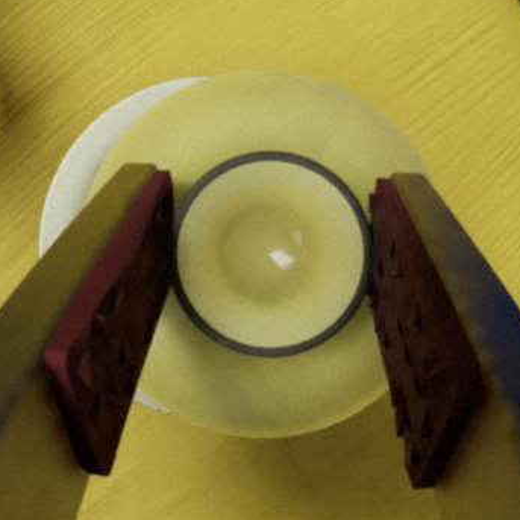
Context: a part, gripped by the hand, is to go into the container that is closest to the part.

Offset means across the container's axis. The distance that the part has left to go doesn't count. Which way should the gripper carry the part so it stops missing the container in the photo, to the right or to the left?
It should carry it to the left.
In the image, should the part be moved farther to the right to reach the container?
No
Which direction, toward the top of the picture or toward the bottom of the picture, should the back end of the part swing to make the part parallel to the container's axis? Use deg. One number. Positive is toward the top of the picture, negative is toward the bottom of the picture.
0
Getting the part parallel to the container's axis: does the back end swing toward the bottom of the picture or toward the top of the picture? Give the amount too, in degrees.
0 degrees
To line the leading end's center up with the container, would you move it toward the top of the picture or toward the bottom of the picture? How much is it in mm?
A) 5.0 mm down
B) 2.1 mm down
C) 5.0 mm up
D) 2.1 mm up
D
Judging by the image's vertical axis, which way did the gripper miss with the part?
Down
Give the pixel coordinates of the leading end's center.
[265, 253]
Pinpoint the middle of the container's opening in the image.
[203, 245]
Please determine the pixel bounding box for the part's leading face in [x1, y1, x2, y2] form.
[81, 71, 445, 435]
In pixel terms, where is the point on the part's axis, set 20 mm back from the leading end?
[268, 254]
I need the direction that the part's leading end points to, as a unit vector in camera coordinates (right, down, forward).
[-0.07, 0.06, 1.00]
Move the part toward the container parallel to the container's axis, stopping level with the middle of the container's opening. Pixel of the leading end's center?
[262, 253]
